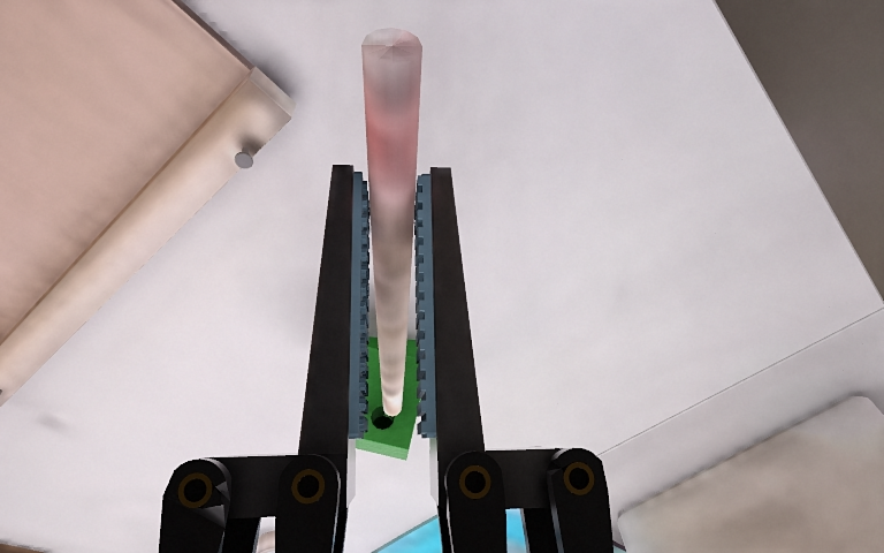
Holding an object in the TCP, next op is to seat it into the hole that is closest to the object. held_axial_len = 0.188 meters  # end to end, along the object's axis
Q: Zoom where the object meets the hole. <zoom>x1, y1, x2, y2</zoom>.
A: <zoom>320, 340, 440, 460</zoom>
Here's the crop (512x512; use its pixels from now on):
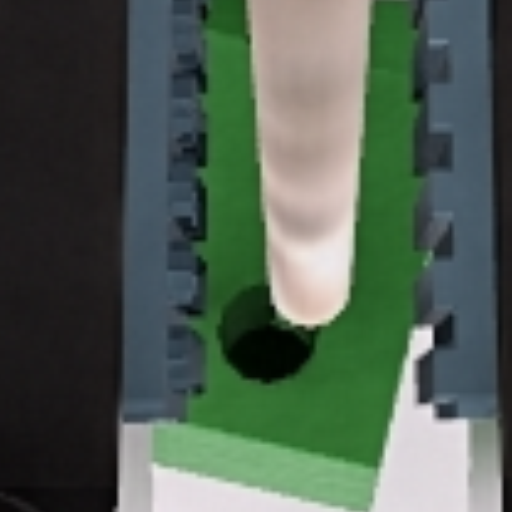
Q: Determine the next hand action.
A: Swing the object's back end 6° toward the bottom of the picture, pivoting on its leading end. Shift the object 4 mm to the left and 3 mm toward the bottom of the picture. Then push it straight in.
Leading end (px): (310, 287)
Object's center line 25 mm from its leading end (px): (310, 199)
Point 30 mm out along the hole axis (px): (266, 263)
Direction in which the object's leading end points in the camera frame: [-0.07, 0.55, 0.83]
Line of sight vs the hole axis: 13°
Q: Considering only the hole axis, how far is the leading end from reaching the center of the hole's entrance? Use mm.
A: Unclear from nearly end-on: roughly 0 to 28 mm. A look from the side would settle it.
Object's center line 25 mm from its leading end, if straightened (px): (312, 226)
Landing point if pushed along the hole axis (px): (309, 304)
